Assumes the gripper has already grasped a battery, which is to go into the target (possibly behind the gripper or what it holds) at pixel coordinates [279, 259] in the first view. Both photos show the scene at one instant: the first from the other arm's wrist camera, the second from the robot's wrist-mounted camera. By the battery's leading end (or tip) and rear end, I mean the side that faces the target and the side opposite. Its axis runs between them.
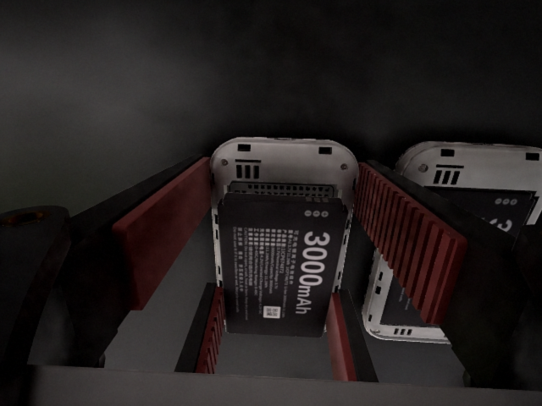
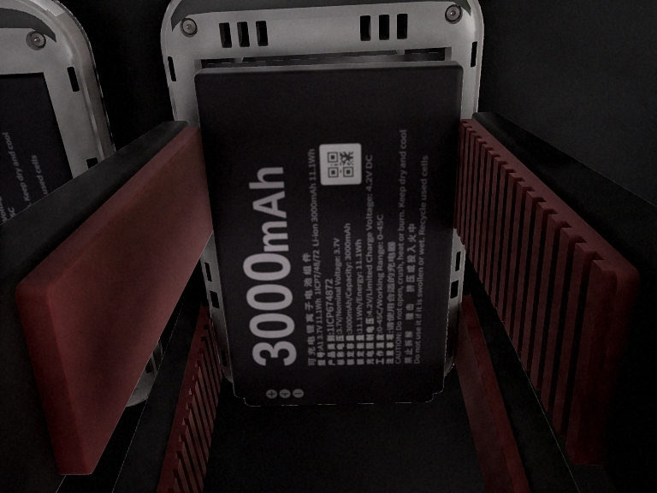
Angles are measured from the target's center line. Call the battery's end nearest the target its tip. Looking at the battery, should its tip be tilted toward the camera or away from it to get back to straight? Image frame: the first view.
away
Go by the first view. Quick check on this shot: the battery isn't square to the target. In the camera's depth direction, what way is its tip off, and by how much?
Toward the camera, 5°
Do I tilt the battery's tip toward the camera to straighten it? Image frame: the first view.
No.
